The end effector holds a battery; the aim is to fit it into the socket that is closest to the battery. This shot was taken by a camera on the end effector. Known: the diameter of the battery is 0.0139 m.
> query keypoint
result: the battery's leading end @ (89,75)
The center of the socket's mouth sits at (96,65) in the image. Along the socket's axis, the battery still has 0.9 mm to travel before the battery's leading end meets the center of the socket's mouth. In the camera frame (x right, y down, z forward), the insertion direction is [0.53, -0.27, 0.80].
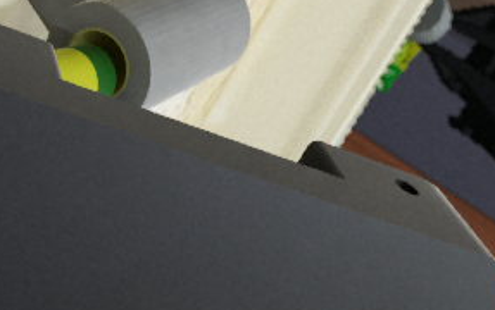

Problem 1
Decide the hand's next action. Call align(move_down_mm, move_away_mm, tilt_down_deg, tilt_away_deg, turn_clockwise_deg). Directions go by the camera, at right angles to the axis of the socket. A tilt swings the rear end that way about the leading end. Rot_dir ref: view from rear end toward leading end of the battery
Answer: align(-1.5, -2.2, 5, 1, 0)
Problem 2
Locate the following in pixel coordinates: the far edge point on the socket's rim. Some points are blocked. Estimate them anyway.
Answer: (70,76)
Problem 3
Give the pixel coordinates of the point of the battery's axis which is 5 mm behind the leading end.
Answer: (76,79)
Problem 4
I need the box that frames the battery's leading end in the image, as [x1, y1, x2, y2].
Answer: [62, 43, 116, 107]
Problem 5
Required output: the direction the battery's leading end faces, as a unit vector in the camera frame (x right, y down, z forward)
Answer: [0.54, -0.19, 0.82]
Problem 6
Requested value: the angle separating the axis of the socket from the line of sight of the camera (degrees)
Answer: 35°
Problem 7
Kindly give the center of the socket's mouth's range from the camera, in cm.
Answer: 22.4 cm
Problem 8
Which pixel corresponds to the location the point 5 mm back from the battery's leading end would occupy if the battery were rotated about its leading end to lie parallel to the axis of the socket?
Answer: (76,81)
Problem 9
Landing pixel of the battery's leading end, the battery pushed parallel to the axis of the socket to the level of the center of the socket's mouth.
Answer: (91,74)
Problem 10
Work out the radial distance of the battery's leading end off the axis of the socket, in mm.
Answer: 2.6 mm
